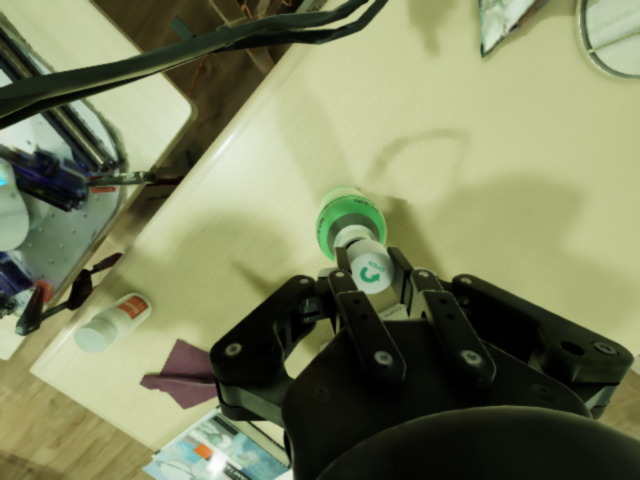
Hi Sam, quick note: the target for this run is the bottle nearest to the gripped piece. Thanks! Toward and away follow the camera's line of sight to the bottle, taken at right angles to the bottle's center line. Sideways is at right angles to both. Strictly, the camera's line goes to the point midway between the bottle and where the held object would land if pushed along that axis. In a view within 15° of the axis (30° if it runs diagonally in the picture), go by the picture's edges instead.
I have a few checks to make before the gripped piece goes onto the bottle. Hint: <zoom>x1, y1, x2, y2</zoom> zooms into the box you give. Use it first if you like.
<zoom>300, 210, 400, 310</zoom>
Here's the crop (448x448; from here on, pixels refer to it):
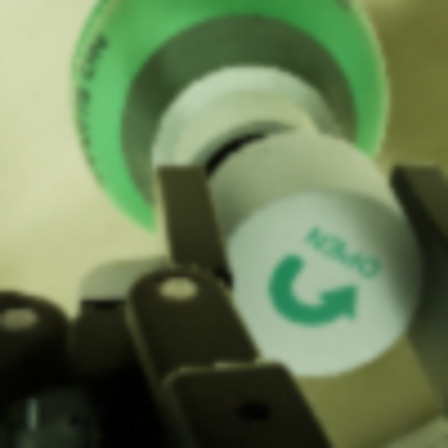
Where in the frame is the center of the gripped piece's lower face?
[293, 223]
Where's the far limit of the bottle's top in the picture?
[288, 268]
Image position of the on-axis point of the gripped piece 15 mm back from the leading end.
[311, 267]
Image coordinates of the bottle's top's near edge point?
[233, 125]
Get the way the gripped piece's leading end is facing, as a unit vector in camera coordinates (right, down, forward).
[0.01, -0.35, 0.94]
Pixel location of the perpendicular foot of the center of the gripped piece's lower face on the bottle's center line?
[262, 201]
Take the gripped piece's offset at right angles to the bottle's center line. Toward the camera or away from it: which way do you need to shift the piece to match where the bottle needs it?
Toward
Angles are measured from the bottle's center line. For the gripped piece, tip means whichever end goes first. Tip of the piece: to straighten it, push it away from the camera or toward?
Away
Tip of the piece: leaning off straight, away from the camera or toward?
Toward
